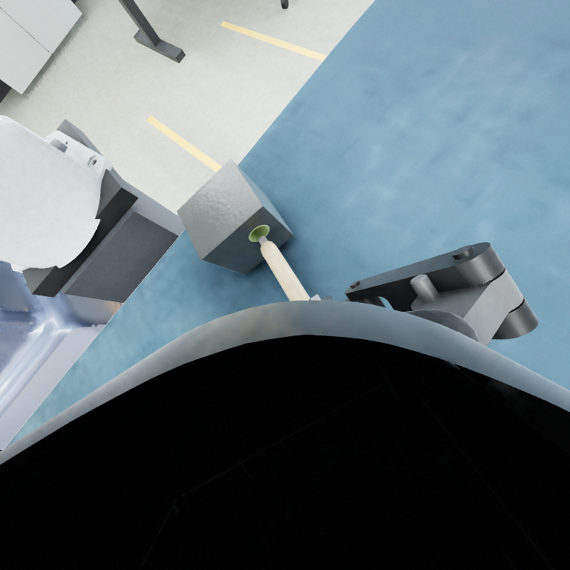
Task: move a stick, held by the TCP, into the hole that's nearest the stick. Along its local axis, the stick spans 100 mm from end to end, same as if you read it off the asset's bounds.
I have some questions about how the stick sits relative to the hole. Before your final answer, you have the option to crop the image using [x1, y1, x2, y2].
[220, 190, 320, 290]
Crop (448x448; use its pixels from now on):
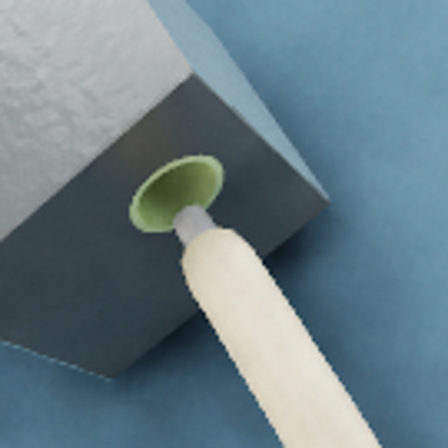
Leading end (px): (186, 213)
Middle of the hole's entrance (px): (177, 195)
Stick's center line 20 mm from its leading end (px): (242, 304)
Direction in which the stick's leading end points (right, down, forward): [-0.50, -0.81, 0.31]
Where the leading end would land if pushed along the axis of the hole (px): (178, 202)
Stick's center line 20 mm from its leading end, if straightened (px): (241, 301)
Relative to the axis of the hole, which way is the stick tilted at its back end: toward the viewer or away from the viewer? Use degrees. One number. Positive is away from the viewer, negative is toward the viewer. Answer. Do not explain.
+3
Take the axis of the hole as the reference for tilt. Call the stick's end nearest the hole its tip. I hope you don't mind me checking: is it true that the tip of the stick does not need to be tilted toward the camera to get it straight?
Yes
